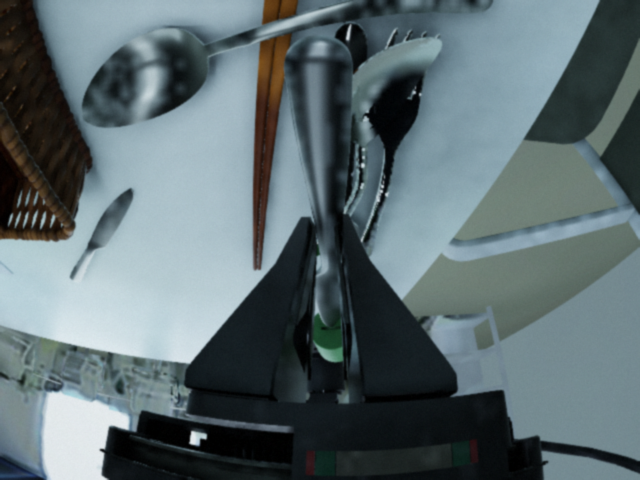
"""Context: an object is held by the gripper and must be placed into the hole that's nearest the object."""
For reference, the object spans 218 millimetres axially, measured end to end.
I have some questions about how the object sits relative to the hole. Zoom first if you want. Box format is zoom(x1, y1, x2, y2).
zoom(280, 260, 380, 360)
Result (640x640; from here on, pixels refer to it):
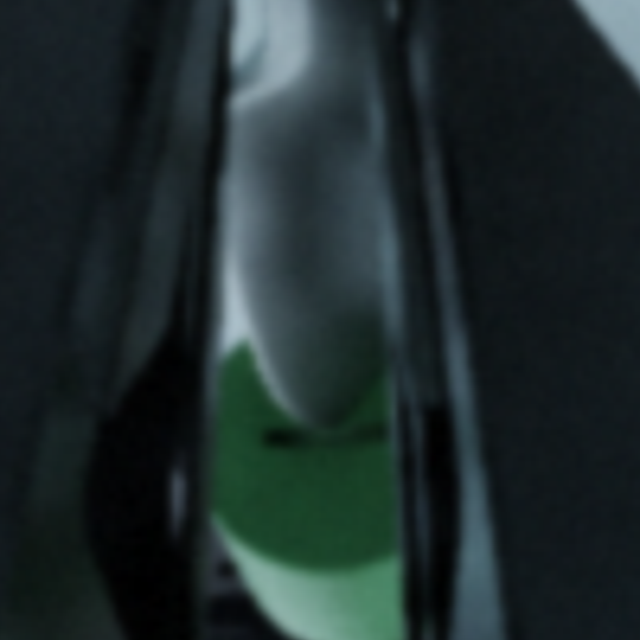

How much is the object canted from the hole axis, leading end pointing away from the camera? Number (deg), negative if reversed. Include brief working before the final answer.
Leading end at [327, 427]
50 mm back along its center line: [316, 295]
If it were straight, that would be at [286, 280]
The difference has a component of 22.0 px towards the camera
At about 8.93 px/mm, that's 22.0 / 8.93 = 2.5 mm
Its tail end leans asin(2.5 / 50) = 3° that way, so its leading end points away from the camera
Answer: 3

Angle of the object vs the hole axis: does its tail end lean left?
no

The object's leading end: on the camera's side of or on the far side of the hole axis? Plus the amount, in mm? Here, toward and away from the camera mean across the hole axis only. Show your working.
Leading end at [327, 427], hole at [331, 436]
Gap along the axis ≈ 3.3 mm
Pushed straight in, it lands at [329, 435]
Its miss has a component of 0.8 px away from the camera
Scale that way ≈ 7.39 px/mm
Offset = 0.8 / 7.39 = 0.1 mm
Answer: far side, 0.1 mm

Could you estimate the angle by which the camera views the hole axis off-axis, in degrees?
18 degrees

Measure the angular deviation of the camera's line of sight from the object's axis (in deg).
16 degrees

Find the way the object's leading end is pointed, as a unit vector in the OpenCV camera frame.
[0.06, 0.53, 0.85]
